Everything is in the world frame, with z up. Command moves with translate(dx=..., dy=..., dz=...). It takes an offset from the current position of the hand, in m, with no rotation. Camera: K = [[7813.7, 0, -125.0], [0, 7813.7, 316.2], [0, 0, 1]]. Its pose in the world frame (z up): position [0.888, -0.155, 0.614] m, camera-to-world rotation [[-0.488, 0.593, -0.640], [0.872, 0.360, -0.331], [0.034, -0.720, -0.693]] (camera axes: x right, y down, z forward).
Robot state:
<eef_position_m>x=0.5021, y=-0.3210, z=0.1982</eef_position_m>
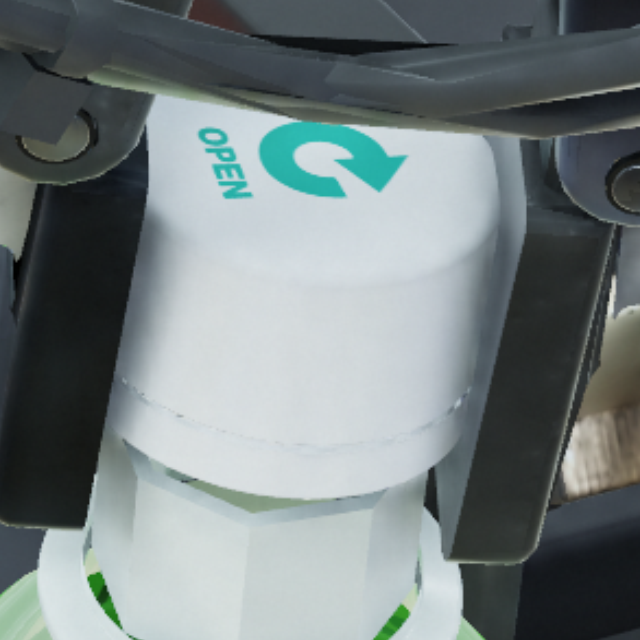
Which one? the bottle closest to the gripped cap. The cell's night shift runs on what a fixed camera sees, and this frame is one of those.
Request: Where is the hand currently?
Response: x=0.5021, y=-0.3210, z=0.1982
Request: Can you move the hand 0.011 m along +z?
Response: translate(dx=0.0000, dy=0.0000, dz=0.0110)
